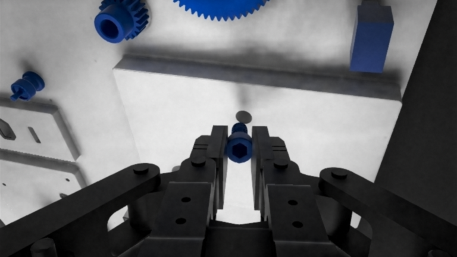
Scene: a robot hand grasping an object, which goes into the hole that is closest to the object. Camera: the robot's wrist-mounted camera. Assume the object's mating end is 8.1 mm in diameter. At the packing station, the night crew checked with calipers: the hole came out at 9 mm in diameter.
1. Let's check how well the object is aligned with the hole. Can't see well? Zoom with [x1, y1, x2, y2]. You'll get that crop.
[190, 100, 290, 200]
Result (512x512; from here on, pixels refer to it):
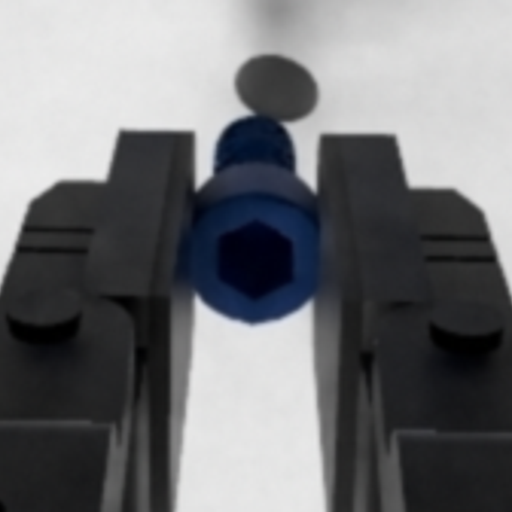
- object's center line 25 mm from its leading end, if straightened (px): x=190, y=326
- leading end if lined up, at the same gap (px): x=254, y=148
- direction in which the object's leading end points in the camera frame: [0.03, -0.34, 0.94]
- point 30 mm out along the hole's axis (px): x=203, y=288

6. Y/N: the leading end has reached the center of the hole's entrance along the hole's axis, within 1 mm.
no
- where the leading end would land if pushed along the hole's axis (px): x=276, y=91
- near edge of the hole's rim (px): x=287, y=59
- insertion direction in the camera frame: [0.26, -0.65, 0.71]

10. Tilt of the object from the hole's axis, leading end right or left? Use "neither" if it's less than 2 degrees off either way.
left

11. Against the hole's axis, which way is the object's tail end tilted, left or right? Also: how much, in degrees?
right, 7 degrees
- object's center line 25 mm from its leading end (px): x=255, y=246

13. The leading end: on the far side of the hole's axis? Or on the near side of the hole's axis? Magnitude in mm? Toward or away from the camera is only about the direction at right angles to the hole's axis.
far side, 0.3 mm

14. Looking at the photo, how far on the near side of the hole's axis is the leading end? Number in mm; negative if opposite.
-0.3

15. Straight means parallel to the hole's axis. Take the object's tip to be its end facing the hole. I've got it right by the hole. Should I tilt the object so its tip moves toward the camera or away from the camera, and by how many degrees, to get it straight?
Tip toward the camera, 25°

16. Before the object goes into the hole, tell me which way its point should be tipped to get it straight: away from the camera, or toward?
Toward
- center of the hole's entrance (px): x=276, y=89
